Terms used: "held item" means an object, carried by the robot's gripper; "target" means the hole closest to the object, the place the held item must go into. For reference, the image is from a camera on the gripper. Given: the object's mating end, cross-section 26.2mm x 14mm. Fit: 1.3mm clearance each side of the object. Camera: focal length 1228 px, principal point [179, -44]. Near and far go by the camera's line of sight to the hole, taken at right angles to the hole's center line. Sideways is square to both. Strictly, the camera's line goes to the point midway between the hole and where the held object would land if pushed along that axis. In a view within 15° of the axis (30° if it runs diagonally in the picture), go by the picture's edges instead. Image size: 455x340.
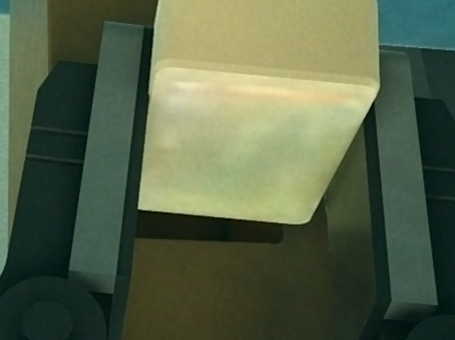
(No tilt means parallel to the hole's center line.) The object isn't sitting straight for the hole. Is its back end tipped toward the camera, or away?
Toward
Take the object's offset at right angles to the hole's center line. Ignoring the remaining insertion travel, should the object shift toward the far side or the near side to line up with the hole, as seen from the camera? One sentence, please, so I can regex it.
It should shift toward the far side.
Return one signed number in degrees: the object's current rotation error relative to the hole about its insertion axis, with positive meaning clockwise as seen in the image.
8
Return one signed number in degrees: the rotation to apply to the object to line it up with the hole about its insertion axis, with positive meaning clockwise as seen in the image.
-8
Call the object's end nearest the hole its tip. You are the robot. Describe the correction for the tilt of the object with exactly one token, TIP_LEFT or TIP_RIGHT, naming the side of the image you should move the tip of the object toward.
TIP_LEFT
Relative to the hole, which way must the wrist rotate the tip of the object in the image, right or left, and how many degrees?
Left, 7 degrees
